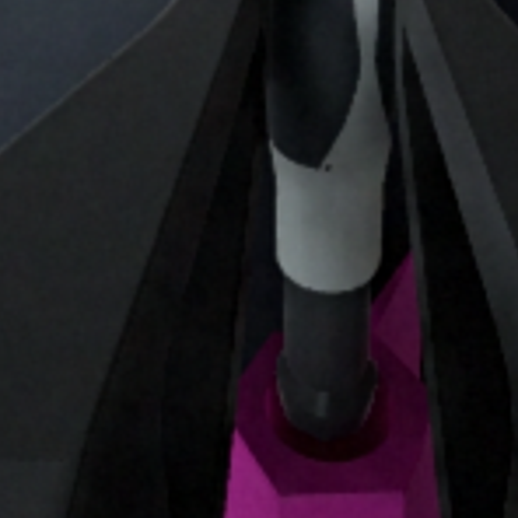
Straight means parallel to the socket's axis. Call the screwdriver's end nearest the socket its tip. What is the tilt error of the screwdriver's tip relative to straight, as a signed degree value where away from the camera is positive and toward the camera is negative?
+4°
